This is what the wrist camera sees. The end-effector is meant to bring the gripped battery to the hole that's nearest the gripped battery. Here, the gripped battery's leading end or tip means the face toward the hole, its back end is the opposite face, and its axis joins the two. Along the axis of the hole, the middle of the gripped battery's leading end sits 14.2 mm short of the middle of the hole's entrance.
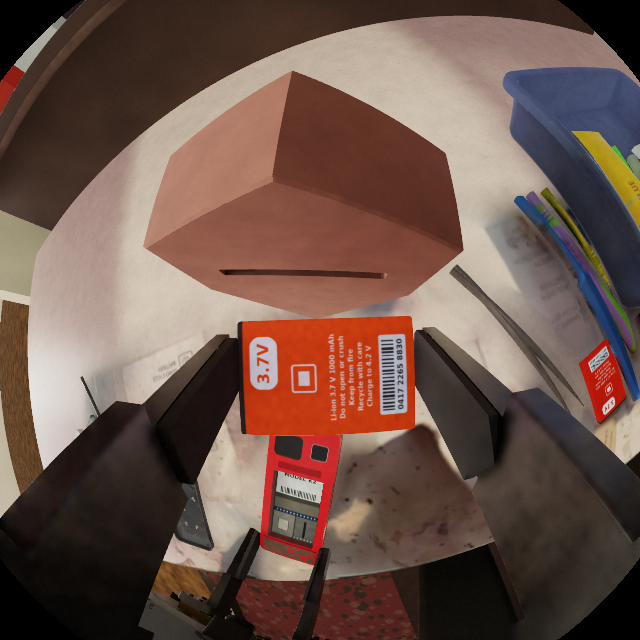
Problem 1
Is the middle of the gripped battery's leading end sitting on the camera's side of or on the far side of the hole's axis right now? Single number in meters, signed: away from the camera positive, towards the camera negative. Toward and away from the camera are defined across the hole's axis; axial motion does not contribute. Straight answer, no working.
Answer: -0.0014

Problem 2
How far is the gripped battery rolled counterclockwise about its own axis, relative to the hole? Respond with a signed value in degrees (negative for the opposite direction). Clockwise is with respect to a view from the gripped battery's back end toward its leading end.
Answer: -1
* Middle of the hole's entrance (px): (301, 272)
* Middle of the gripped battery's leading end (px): (324, 319)
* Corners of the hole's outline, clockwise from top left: (217, 269), (388, 273), (384, 279), (224, 275)
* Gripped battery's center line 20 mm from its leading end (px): (327, 387)
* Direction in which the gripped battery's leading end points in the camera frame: [-0.03, -0.99, 0.12]
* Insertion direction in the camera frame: [0.04, -0.99, 0.14]
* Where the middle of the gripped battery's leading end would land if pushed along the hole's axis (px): (326, 272)
